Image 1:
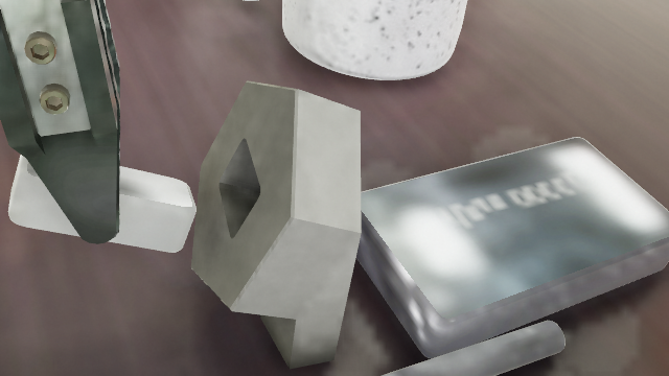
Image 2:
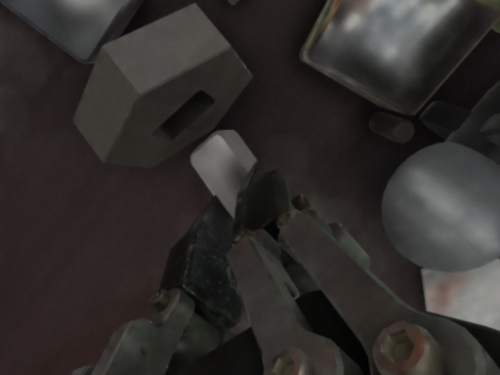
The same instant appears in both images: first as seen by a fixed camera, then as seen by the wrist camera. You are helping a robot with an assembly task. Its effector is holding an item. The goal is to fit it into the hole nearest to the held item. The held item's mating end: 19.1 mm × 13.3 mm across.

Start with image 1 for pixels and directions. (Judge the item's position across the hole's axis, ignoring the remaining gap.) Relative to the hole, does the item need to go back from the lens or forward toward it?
Forward toward the lens, 9.5 mm.

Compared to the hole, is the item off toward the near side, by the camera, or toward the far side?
Toward the far side, 9.5 mm.

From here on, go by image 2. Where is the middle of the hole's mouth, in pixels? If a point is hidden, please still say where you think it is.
[184, 116]

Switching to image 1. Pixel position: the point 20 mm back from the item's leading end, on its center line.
[109, 201]

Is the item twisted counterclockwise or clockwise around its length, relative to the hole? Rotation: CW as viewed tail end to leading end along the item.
counterclockwise

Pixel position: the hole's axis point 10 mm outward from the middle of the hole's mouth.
[202, 178]

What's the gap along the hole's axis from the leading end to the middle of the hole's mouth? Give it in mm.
8.2 mm

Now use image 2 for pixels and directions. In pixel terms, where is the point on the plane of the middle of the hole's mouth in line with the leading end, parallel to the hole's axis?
[197, 125]

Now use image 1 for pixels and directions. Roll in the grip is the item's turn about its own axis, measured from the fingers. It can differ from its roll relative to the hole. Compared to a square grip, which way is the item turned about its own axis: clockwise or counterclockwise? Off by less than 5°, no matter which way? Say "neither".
counterclockwise

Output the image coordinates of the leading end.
[187, 217]

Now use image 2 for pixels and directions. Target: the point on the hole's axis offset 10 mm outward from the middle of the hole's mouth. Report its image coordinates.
[201, 138]

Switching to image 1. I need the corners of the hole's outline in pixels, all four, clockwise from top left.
[244, 134], [262, 192], [231, 242], [217, 182]

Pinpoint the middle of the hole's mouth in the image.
[238, 187]

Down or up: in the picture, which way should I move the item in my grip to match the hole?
up

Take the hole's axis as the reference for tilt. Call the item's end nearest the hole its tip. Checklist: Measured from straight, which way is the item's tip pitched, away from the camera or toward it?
The tip is pitched 4° toward the camera.

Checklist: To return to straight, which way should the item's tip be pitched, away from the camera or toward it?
The tip should be pitched 4° away from the camera.

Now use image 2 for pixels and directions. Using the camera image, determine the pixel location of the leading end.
[209, 140]

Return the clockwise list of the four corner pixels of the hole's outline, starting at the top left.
[149, 134], [200, 88], [216, 100], [171, 141]

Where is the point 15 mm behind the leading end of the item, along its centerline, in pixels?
[231, 171]

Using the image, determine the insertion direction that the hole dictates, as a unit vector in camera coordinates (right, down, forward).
[-0.61, -0.78, 0.14]

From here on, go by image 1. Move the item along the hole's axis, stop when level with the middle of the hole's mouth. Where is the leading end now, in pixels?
[215, 222]

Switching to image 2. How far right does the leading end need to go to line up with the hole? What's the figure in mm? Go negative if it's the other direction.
-1.7

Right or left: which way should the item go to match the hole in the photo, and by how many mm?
Left, 1.7 mm
